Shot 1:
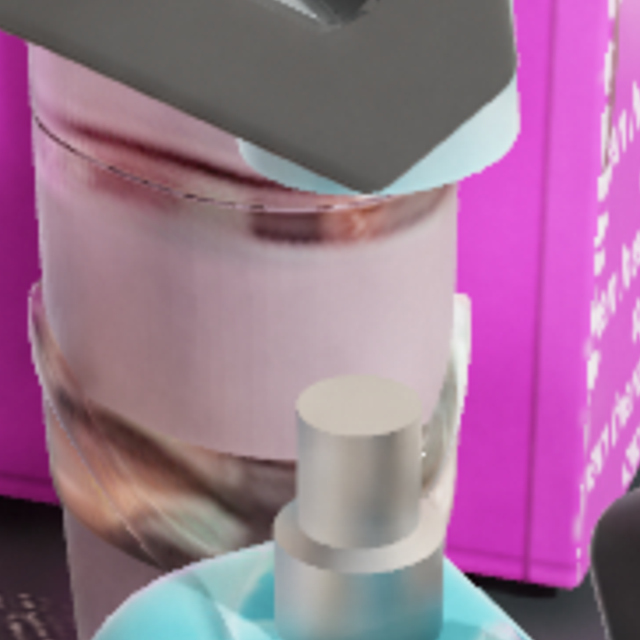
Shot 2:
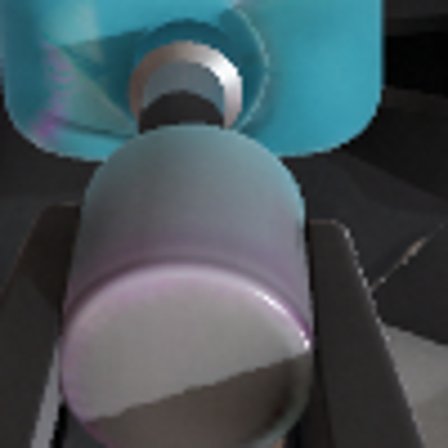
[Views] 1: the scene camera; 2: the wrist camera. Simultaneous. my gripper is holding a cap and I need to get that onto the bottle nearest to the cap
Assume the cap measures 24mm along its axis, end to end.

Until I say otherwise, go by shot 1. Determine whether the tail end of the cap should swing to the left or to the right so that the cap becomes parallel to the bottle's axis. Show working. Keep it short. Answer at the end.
Leading end at (378, 131)
10 mm back along its center line: (369, 7)
If it were straight, that would be at (378, 6)
The difference has a component of 8.7 px to the left
At about 13.56 px/mm, that's 8.7 / 13.56 = 0.6 mm
Its tail end leans asin(0.6 / 10) = 3° that way, so its leading end points to the right
Answer: Right
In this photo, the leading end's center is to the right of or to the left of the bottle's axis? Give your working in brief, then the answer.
Leading end at (378, 131), bottle at (359, 404)
Gap along the axis ≈ 24.2 mm
Pushed straight on, it lands at (377, 412)
Its miss has a component of 17.9 px to the right
Scale that way ≈ 12.61 px/mm
Offset = 17.9 / 12.61 = 1.4 mm
Answer: Right
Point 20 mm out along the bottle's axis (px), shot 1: (359, 175)
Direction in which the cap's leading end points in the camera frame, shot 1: [0.07, 0.84, 0.54]
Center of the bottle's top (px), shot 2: (182, 131)
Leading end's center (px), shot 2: (193, 222)
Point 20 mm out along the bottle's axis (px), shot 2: (177, 210)
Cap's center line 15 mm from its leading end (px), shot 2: (188, 312)
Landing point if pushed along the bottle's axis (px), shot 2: (196, 125)
